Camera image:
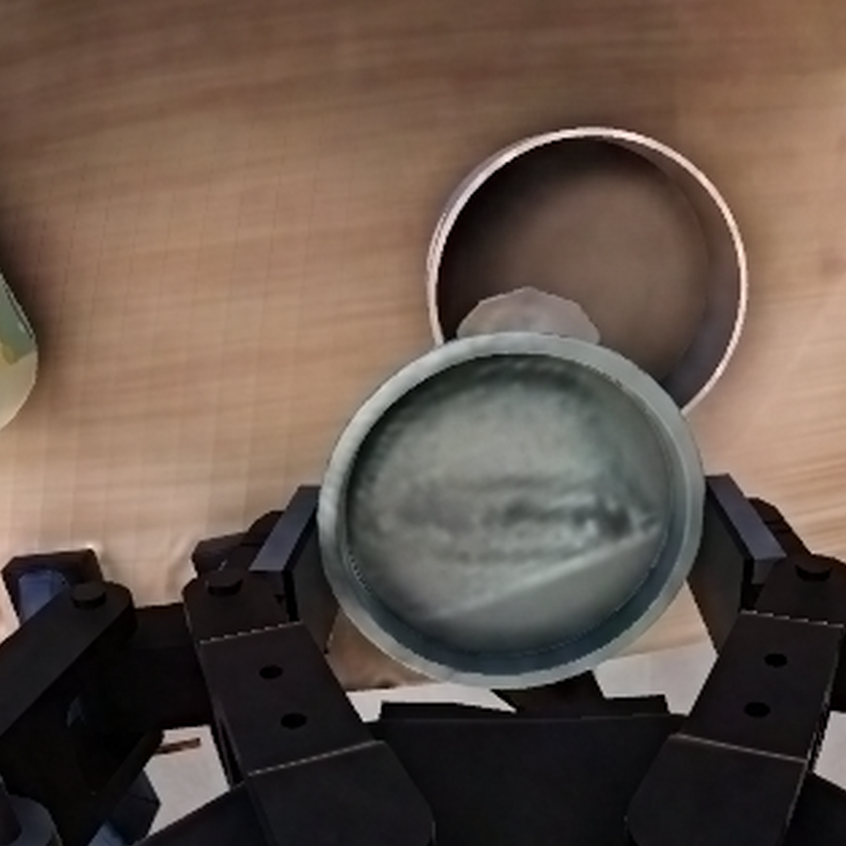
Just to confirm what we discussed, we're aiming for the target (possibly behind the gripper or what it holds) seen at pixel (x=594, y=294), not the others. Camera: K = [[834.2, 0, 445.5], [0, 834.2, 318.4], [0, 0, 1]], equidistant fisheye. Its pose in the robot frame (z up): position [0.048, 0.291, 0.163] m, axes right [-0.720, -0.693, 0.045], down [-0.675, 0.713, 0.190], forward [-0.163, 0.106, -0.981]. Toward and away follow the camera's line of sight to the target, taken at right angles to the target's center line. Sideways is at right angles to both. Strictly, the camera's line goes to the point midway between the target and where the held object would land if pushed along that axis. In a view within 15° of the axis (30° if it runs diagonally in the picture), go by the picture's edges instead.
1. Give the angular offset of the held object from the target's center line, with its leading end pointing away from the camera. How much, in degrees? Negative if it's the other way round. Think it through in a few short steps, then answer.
If it were straight, the held object would be seen about 25° from end-on
It's seen about 24° from end-on
Its rear end leans 25 - 24 = 1° towards the camera, so its leading end points away from the camera
Answer: +1
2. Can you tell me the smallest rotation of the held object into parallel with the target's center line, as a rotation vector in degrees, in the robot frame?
[-1, 0, 0]
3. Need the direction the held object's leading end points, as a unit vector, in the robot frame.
[-0.01, 0.01, -1.00]
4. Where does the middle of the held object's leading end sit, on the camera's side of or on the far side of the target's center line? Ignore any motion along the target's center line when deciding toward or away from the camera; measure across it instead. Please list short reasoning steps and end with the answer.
Leading end at (511, 508), target at (594, 294)
Gap along the axis ≈ 18.5 mm
Pushed straight in, it lands at (500, 469)
Its miss has a component of 100.6 px away from the camera
Scale that way ≈ 4.99 px/mm
Offset = 100.6 / 4.99 = 20.2 mm
Answer: Far side
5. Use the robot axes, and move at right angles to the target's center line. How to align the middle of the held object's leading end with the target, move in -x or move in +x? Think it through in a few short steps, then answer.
Move right ≈ 32.8 mm, along [-0.25, -0.97, 0.00]
Move away from the camera ≈ -20.2 mm, along [-0.97, 0.25, 0.00]
x: 32.8 × -0.25 + -20.2 × -0.97 = 11.4 mm
Answer: +x
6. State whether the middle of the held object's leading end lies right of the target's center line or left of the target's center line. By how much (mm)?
Left, 32.8 mm
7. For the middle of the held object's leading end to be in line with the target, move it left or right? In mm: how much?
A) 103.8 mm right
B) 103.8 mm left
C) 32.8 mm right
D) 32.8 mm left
C
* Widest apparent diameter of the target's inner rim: 314 px
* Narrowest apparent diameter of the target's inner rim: 300 px
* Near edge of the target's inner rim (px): (512, 156)
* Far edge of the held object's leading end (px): (586, 621)
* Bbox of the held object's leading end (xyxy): [349, 349, 667, 644]
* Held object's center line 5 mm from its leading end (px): (514, 519)
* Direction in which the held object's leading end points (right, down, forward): [-0.05, -0.18, 0.98]
